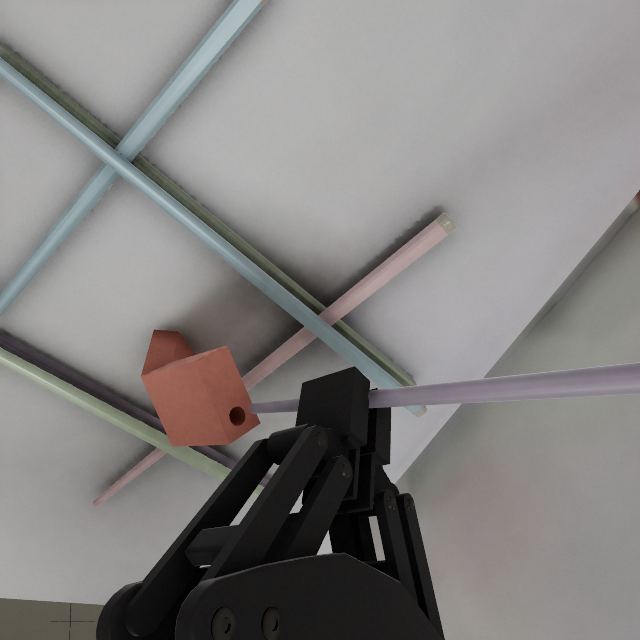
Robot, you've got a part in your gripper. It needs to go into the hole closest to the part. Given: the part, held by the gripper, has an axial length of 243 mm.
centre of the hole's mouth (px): (237, 416)
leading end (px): (250, 408)
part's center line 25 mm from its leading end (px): (305, 404)
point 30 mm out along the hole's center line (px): (292, 410)
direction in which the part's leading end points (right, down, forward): [-0.76, 0.17, 0.63]
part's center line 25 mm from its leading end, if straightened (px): (299, 402)
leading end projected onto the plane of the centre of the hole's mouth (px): (237, 410)
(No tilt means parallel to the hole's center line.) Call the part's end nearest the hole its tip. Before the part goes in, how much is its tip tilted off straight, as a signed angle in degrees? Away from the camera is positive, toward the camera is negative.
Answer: -6°
